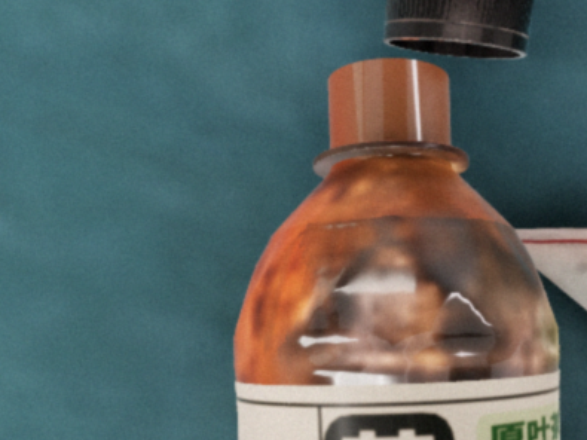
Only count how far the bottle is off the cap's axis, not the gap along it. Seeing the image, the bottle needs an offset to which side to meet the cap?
The right
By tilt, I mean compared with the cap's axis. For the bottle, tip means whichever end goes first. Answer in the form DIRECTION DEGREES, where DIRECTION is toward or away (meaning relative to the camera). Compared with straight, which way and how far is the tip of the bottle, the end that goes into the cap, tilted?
away 17.0
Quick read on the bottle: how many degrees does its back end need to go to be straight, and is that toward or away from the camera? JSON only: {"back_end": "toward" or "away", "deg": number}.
{"back_end": "away", "deg": 17.0}
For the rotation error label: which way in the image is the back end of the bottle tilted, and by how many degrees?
Right, 7.3°
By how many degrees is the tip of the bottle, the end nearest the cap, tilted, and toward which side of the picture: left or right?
7.3° to the left
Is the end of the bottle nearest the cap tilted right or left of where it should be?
left
